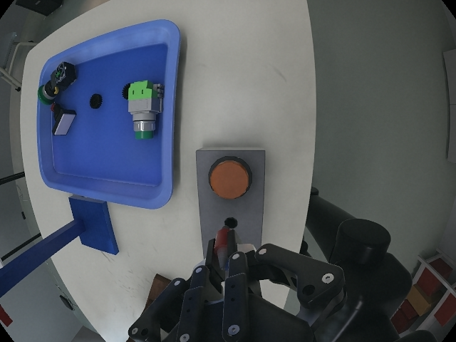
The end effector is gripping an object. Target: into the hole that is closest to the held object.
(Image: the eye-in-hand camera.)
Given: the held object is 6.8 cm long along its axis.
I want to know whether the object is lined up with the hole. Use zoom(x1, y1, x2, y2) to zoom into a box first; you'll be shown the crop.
zoom(190, 190, 290, 290)
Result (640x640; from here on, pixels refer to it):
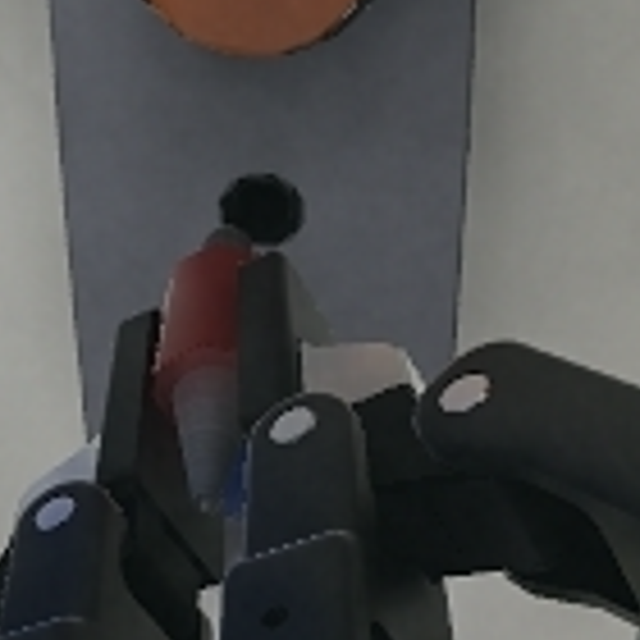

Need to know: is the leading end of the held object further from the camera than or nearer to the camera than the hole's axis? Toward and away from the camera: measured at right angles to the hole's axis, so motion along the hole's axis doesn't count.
Nearer

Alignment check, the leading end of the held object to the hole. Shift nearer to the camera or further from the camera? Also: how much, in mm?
2 mm further

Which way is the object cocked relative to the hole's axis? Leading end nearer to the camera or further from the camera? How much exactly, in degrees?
3.3° further

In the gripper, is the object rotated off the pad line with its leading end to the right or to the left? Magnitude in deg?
0.4° right

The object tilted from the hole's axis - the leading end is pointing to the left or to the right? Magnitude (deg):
3.0° left
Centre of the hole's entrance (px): x=261, y=211
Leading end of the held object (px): x=228, y=238
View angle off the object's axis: 27.1°
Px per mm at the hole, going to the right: 5.8
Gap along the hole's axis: 15 mm
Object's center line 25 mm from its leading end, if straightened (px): x=211, y=324
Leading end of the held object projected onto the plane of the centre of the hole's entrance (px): x=237, y=195
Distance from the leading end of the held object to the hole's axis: 5 mm
